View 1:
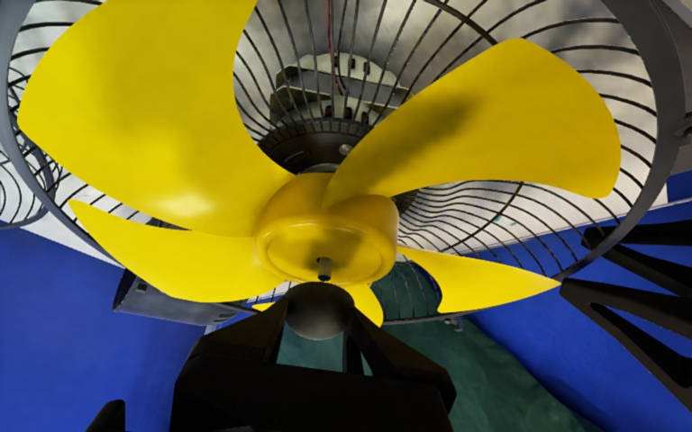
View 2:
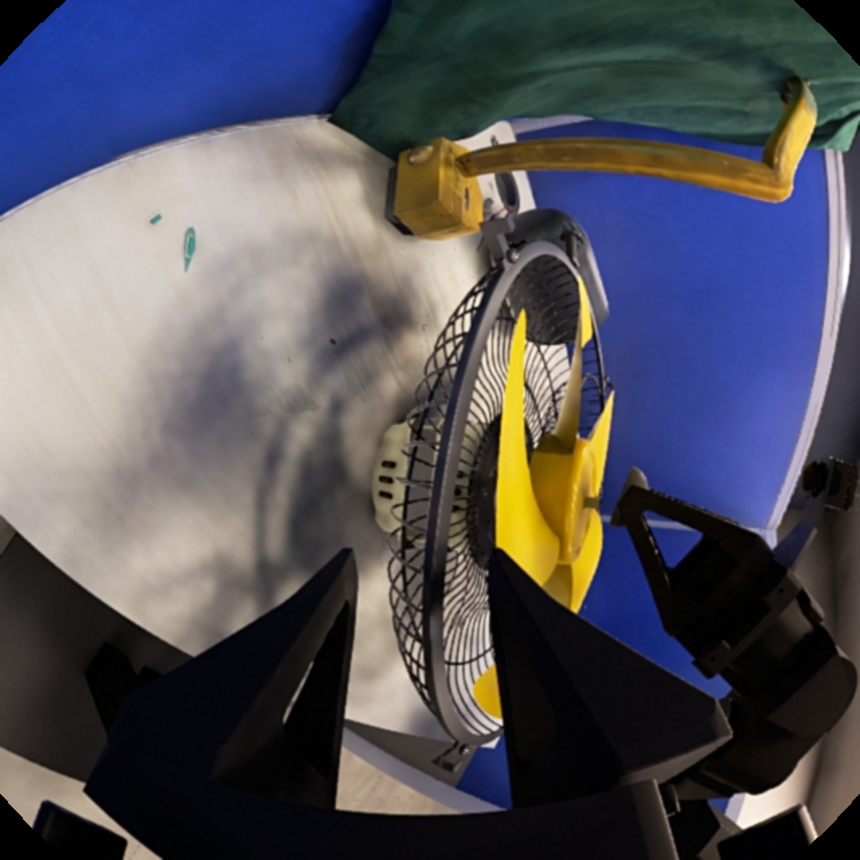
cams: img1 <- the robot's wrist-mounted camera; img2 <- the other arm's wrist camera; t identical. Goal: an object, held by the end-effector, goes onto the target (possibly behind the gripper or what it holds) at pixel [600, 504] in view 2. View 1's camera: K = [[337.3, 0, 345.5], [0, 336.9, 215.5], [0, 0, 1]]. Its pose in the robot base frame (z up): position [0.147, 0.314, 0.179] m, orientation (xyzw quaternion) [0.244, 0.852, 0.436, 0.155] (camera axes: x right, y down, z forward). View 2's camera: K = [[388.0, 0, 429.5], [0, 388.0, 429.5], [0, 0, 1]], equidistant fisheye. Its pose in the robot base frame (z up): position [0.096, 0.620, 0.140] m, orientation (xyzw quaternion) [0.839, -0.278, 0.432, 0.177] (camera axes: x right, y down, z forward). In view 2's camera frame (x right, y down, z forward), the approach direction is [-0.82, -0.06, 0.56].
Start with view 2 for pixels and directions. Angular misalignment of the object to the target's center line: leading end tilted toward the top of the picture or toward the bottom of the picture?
up

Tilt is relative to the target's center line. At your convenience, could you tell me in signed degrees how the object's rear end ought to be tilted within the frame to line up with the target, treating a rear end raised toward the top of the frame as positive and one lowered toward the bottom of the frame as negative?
+15°

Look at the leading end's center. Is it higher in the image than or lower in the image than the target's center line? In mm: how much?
higher, 6.0 mm

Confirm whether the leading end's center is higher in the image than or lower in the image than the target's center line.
higher

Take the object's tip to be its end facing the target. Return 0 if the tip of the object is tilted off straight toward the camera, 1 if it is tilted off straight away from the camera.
0

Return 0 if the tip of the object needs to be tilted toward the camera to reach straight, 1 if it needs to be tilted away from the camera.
1

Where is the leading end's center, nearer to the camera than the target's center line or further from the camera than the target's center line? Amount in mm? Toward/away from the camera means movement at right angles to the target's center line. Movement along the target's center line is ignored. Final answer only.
further, 0.6 mm

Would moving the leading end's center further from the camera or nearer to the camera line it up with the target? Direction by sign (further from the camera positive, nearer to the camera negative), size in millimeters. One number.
-0.6
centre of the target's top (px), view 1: (324, 279)
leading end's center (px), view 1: (318, 304)
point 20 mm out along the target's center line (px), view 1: (320, 317)
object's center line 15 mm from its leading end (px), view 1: (315, 331)
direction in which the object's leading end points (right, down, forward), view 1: [0.03, -0.64, 0.77]
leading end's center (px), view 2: (621, 496)
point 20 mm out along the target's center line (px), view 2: (633, 507)
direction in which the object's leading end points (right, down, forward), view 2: [-0.78, -0.32, 0.53]
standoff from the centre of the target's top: 11.8 mm
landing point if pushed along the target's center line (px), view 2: (602, 493)
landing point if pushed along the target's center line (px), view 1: (320, 283)

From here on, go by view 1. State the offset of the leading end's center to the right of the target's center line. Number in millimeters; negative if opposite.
-1.6

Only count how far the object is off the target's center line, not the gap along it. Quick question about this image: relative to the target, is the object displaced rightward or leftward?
It's displaced leftward.
